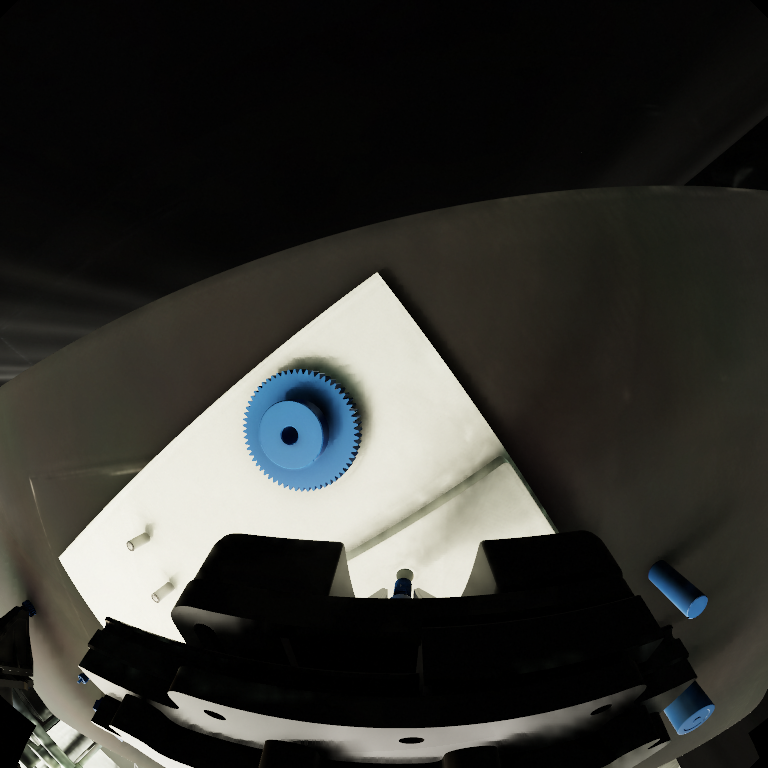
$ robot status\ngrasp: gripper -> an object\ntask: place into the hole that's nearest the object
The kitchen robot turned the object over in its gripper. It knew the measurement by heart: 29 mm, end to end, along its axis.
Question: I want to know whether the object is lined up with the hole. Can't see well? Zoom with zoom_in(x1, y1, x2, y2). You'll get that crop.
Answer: zoom_in(350, 540, 450, 640)
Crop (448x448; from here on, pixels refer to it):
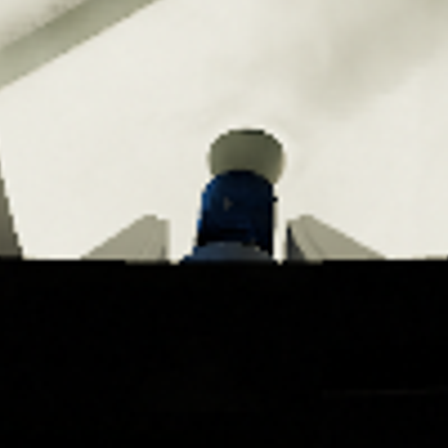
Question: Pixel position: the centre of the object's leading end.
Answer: (239, 199)
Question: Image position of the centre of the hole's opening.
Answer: (246, 160)
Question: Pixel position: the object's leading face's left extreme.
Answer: (201, 195)
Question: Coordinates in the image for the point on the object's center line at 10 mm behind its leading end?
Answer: (234, 243)
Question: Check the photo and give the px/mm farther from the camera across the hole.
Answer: 7.2
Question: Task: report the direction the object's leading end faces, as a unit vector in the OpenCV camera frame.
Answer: [0.10, 0.05, 0.99]
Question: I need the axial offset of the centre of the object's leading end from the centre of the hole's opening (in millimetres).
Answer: 12.1
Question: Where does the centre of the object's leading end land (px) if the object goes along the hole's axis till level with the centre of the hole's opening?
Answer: (246, 144)
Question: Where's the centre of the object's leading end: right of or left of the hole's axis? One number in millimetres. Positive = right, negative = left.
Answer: -0.3
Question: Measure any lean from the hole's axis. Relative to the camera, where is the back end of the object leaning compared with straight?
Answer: Toward the camera
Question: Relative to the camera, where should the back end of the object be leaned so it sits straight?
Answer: Away from the camera
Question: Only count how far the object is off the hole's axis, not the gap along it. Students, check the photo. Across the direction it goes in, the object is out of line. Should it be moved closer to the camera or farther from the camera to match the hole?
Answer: Farther
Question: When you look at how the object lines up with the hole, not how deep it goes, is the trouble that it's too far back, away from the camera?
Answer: No
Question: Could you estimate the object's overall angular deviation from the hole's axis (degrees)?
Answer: 5
